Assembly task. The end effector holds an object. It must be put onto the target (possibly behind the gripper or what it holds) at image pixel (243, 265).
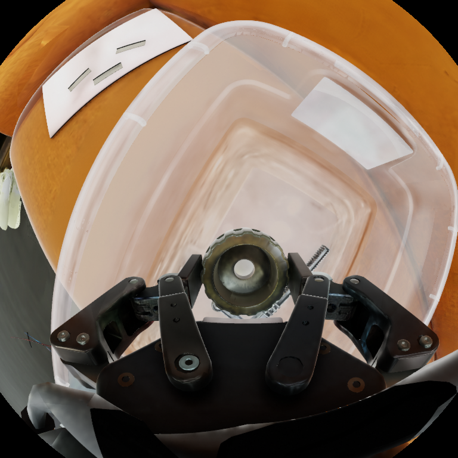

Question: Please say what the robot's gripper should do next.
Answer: Move the object 1 mm right and 5 mm down in the image. Then push it straight on.

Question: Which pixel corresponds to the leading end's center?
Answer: (243, 266)

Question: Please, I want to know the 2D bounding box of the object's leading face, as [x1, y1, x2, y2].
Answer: [205, 227, 281, 301]

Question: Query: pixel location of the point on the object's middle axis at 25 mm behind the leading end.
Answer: (245, 275)

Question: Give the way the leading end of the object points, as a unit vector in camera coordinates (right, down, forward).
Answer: [0.02, -0.04, 1.00]

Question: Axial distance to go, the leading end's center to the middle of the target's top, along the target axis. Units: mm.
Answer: Unclear from nearly end-on: probably 9 to 27 mm. A look from the side would help.

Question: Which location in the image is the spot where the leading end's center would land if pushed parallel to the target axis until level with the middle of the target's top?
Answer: (242, 260)

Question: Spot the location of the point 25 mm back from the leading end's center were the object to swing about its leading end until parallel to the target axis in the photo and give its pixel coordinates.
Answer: (245, 275)
